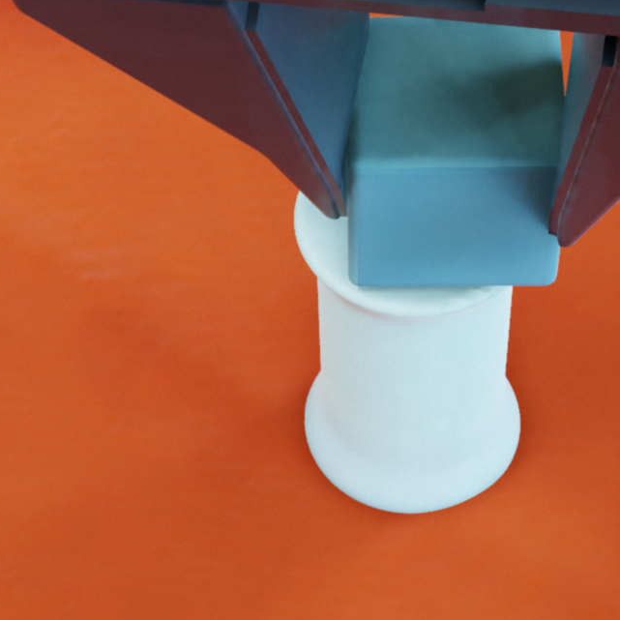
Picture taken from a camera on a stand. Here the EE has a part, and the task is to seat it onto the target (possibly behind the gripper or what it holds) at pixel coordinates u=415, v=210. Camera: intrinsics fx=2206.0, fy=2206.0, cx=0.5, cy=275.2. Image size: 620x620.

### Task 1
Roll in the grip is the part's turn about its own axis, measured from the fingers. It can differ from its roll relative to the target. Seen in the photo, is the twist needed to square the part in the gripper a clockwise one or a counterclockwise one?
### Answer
It's a clockwise twist.
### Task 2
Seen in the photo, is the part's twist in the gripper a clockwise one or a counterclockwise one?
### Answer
It's a counterclockwise twist.
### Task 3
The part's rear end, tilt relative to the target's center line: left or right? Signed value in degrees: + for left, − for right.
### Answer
0
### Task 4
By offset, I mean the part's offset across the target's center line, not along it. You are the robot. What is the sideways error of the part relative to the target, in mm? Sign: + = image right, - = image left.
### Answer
+3.9 mm
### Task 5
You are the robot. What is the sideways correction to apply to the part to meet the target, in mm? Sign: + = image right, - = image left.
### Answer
-3.9 mm
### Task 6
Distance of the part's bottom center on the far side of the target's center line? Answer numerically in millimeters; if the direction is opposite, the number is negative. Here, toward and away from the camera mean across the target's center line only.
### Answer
-0.5
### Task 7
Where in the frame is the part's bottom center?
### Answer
(448, 212)
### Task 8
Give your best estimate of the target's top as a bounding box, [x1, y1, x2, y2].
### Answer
[293, 117, 539, 310]
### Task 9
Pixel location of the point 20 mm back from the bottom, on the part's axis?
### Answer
(454, 102)
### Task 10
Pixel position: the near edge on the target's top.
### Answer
(411, 311)
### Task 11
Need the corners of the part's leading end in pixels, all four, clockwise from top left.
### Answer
(347, 140), (545, 137), (556, 290), (347, 291)
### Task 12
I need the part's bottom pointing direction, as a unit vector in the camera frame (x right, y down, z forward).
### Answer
[0.13, 0.60, 0.79]
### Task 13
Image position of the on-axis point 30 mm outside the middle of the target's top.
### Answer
(420, 45)
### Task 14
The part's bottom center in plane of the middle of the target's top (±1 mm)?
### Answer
Yes
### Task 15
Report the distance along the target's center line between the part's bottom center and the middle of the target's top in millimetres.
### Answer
0.5 mm
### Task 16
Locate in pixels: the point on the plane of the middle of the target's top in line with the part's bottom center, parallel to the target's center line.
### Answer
(448, 215)
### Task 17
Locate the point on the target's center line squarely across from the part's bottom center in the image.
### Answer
(416, 208)
